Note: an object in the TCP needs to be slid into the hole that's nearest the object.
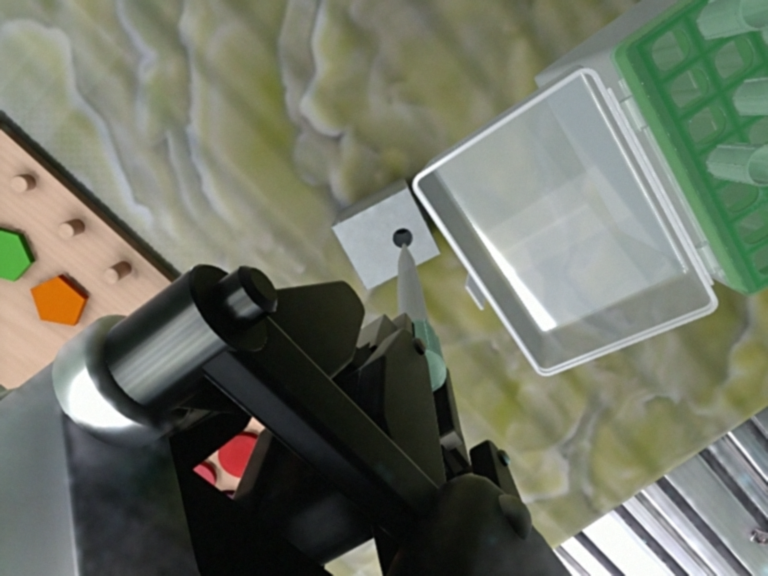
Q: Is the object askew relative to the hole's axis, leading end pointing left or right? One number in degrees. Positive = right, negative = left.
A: 1
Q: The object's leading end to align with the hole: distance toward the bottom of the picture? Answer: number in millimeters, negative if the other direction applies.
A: -2.7
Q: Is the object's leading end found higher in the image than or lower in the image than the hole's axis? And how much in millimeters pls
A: Lower, 2.7 mm
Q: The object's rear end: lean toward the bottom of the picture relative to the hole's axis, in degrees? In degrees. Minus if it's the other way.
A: 1
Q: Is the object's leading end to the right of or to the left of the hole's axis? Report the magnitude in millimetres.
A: Right, 0.7 mm
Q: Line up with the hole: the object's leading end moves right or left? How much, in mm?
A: Left, 0.7 mm
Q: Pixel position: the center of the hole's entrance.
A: (402, 238)
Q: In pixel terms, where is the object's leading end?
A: (404, 245)
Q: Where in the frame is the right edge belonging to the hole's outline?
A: (412, 238)
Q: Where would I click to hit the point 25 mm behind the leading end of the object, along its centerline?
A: (405, 256)
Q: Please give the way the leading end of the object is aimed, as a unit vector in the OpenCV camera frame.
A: [0.01, -0.32, 0.95]
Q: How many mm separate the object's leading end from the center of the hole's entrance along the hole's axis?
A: Hard to tell from nearly end-on: probably 0 to 20 mm. A look from the side would settle it.
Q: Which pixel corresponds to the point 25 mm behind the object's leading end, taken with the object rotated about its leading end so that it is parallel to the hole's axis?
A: (406, 256)
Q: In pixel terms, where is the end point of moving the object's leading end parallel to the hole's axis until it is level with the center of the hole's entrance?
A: (403, 242)
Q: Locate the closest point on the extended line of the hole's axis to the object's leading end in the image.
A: (403, 240)
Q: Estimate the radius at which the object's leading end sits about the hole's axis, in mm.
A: 2.7 mm
